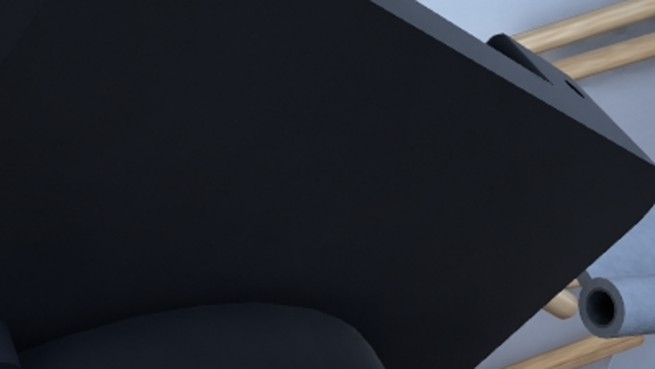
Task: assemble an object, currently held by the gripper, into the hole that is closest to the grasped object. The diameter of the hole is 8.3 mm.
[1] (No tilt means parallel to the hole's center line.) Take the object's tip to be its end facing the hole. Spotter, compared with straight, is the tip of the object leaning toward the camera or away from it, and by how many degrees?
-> Away from the camera, 13°
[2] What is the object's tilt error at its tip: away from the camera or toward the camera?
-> The tip is off by 13° away from the camera.
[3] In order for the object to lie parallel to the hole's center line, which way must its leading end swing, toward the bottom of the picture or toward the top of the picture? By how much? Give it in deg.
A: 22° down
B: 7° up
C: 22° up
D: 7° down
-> C
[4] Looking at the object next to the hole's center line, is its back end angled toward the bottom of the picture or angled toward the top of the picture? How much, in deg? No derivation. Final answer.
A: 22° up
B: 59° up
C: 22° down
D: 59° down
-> A
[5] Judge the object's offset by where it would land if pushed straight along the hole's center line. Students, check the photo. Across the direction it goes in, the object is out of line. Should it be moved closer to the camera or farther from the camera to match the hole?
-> Closer
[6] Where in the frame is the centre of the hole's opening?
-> (600, 307)
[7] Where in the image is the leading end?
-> (567, 307)
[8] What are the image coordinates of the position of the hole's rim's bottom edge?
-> (603, 325)
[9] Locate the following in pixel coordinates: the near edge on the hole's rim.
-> (614, 306)
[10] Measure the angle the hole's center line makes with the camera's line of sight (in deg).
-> 44
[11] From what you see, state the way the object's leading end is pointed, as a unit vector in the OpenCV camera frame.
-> [0.74, 0.43, 0.52]
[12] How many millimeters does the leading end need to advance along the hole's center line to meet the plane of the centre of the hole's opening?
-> 4 mm
